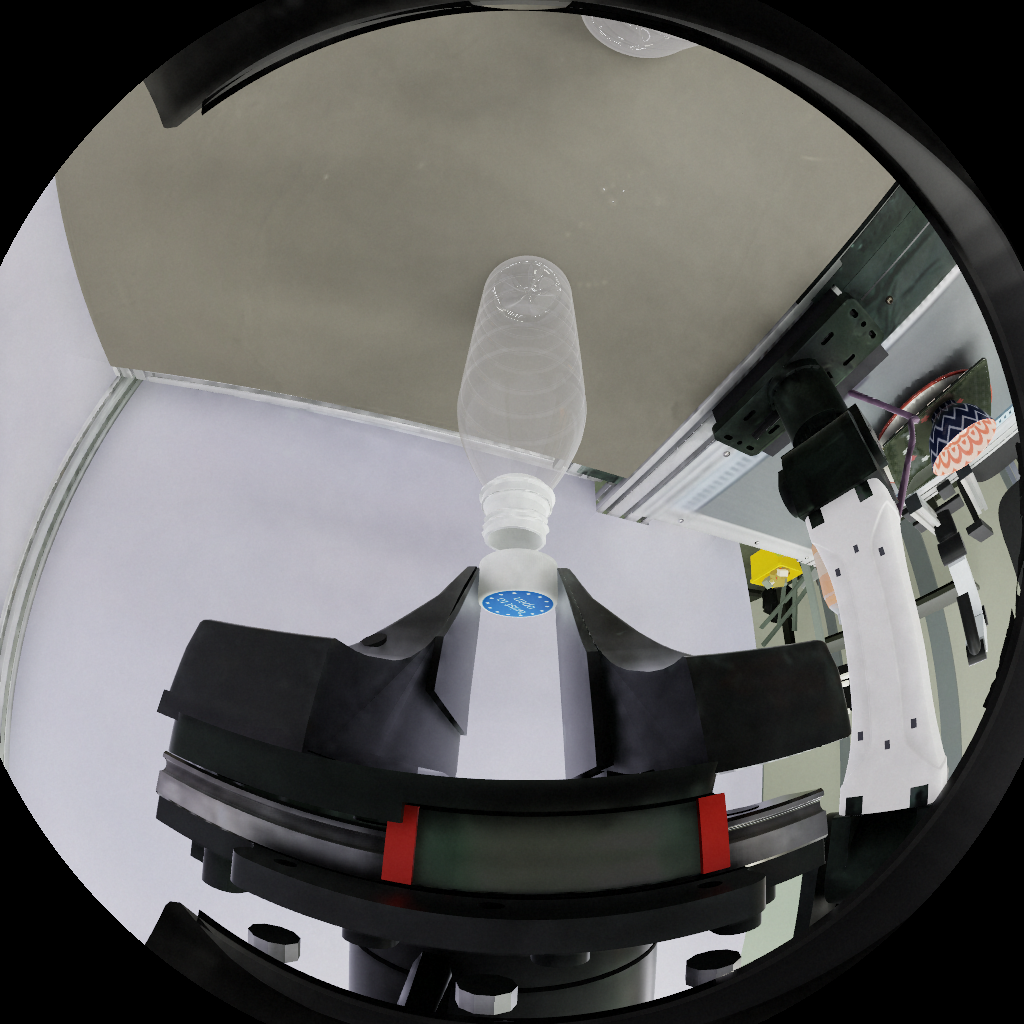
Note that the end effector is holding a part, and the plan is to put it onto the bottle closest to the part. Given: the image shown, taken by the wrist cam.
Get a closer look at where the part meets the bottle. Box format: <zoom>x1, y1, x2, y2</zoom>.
<zoom>460, 500, 600, 640</zoom>
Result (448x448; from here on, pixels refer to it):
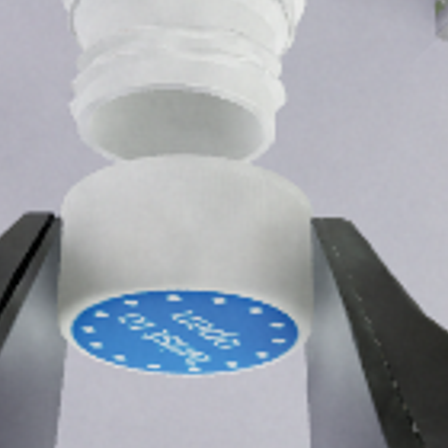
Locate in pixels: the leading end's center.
[187, 217]
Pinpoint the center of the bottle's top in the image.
[175, 133]
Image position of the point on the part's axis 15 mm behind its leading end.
[184, 331]
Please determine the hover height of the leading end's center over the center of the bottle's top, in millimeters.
11.1 mm
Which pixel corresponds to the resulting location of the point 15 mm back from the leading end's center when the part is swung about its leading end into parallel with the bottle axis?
[180, 335]
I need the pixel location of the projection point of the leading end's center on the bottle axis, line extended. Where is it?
[170, 215]
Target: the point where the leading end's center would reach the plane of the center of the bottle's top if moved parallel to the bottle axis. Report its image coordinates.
[191, 135]
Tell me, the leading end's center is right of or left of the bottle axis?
right
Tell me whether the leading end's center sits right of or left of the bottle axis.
right
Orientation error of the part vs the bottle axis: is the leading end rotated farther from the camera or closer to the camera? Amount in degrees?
farther, 5°
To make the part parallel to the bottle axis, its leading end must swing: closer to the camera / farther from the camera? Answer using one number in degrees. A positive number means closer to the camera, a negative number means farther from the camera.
5
